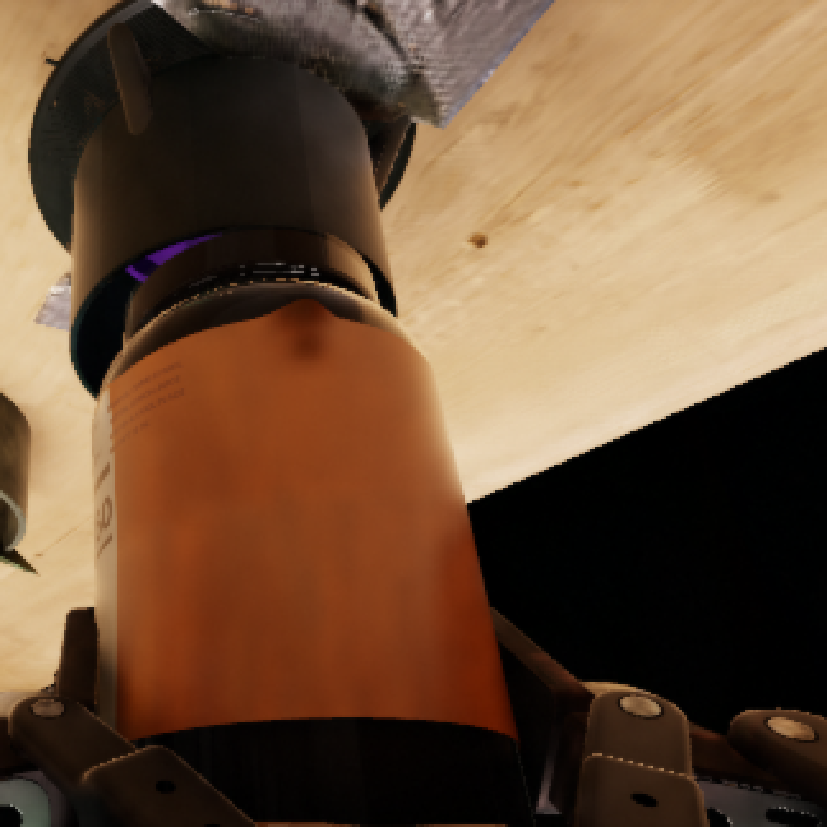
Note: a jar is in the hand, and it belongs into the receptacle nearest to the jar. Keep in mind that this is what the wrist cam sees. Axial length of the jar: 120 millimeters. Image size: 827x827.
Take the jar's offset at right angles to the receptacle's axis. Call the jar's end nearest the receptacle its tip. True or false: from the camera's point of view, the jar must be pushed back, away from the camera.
True

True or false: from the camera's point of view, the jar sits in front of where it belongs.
True

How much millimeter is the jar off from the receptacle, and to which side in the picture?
4.4 mm to the right

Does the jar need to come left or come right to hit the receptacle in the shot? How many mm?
Left, 4.4 mm
